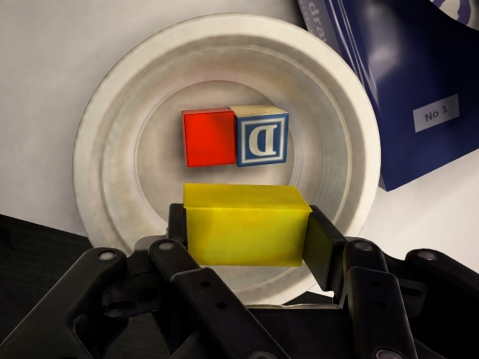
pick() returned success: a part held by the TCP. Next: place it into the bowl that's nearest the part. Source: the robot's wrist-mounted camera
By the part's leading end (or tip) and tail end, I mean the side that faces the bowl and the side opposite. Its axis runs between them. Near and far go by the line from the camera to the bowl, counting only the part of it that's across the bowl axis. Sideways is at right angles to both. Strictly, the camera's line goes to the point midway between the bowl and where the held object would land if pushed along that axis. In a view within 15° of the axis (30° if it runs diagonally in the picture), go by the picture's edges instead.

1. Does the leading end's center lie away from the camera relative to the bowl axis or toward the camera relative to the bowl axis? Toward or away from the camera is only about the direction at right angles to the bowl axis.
away

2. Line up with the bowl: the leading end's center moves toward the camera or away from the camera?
toward

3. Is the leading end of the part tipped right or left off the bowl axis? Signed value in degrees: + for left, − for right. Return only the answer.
-6

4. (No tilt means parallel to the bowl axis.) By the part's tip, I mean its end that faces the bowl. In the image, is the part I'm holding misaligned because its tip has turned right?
Yes

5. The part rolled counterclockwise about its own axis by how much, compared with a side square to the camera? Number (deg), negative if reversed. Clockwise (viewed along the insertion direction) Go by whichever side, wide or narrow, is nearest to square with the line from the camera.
-19

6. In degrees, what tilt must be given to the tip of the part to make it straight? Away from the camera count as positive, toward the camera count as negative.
+3°

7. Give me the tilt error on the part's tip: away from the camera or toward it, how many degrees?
Toward the camera, 3°
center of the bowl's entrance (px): (231, 187)
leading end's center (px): (237, 210)
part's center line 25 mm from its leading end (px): (244, 234)
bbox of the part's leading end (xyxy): [182, 182, 295, 236]
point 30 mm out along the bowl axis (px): (243, 206)
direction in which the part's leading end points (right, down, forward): [-0.03, -0.46, 0.89]
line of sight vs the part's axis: 26°
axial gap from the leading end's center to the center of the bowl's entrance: 5 mm
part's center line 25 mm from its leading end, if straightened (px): (248, 229)
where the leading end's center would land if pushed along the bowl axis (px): (235, 207)
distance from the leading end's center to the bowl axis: 11 mm
